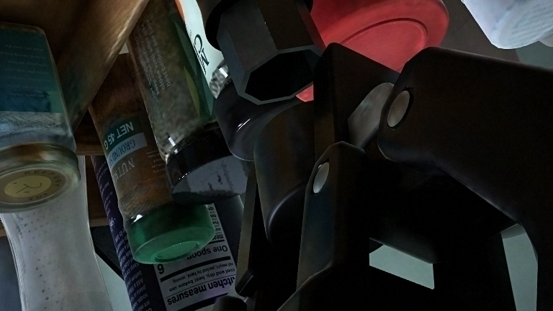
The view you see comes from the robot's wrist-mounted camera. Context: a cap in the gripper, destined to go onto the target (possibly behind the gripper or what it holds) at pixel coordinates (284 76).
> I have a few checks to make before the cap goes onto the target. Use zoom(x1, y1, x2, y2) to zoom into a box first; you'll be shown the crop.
zoom(170, 10, 420, 260)
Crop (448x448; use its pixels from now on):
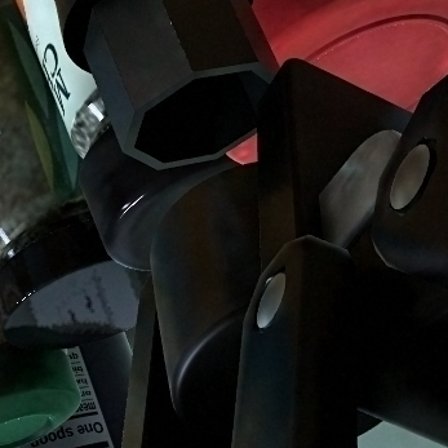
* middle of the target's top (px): (205, 119)
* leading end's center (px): (261, 247)
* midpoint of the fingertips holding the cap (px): (284, 211)
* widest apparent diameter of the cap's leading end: 227 px
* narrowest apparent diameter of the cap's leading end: 159 px
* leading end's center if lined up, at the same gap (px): (260, 247)
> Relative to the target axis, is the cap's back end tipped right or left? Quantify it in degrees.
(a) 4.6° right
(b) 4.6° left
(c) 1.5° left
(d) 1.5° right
b
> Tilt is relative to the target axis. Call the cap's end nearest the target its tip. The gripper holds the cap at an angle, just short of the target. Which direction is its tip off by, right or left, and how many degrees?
Right, 4.6 degrees
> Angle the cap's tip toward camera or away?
toward
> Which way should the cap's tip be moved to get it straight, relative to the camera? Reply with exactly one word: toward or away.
toward
